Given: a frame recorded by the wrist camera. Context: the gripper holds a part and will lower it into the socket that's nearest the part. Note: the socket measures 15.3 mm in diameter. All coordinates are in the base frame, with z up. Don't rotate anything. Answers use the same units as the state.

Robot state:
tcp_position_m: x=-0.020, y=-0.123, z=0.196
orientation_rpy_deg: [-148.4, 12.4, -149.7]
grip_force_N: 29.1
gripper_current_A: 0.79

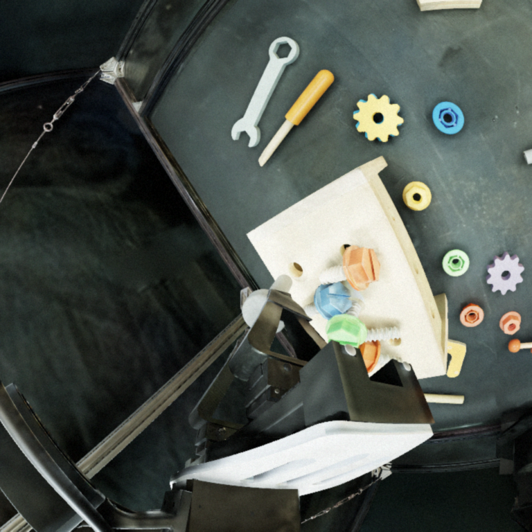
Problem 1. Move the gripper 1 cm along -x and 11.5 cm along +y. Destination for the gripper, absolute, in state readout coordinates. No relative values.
x=-0.030, y=-0.008, z=0.196

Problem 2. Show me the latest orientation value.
[-148.4, 12.4, -149.7]

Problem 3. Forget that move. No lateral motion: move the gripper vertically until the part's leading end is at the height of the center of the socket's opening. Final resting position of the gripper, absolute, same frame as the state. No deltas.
x=-0.020, y=-0.123, z=0.176
